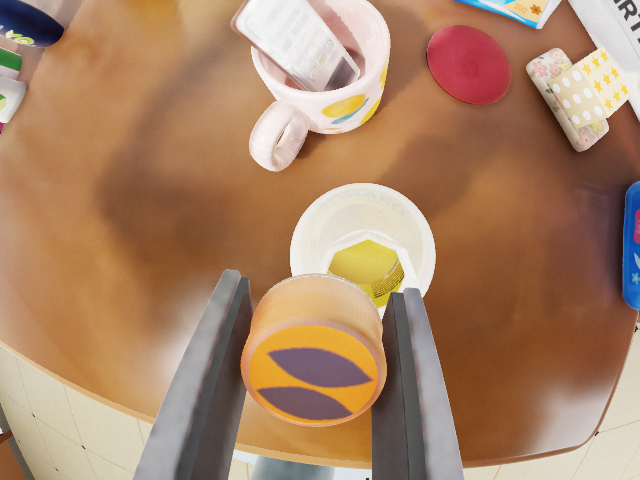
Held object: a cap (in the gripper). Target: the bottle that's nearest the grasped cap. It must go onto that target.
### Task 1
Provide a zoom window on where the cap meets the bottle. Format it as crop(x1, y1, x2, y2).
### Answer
crop(210, 200, 490, 480)
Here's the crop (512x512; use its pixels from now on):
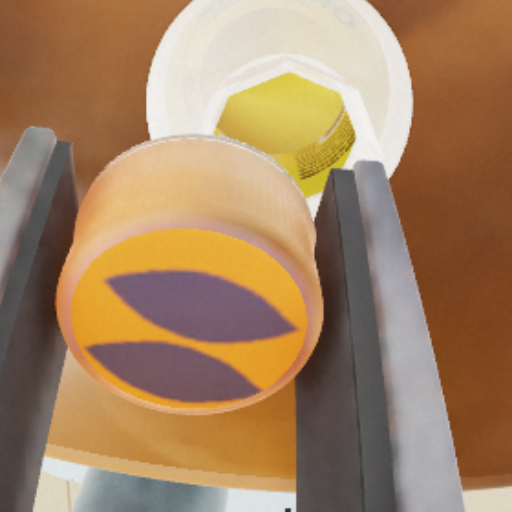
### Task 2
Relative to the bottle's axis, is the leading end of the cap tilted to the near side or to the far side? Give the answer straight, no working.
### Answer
near side
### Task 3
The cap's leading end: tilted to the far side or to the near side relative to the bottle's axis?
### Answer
near side
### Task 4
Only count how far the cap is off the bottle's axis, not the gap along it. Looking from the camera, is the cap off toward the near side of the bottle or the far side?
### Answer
Far side
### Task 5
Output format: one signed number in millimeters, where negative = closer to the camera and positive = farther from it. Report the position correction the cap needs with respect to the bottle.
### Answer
-12.7
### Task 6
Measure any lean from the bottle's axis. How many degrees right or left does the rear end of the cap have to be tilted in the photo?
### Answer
5° left.
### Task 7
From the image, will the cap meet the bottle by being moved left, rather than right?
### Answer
No
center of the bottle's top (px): [288, 159]
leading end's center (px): [195, 242]
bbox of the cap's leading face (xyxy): [79, 132, 313, 333]
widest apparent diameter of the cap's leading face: 235 px
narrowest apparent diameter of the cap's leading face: 200 px
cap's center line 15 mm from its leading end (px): [189, 304]
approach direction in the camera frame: [0.11, -0.09, 0.99]
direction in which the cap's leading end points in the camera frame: [0.04, -0.24, 0.97]
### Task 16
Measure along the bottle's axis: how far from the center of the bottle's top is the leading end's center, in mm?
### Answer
Unclear from nearly end-on: about 0 to 9 mm. A look from the side would settle it.
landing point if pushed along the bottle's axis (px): [199, 228]
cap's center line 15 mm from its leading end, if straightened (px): [180, 288]
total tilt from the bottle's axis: 10°
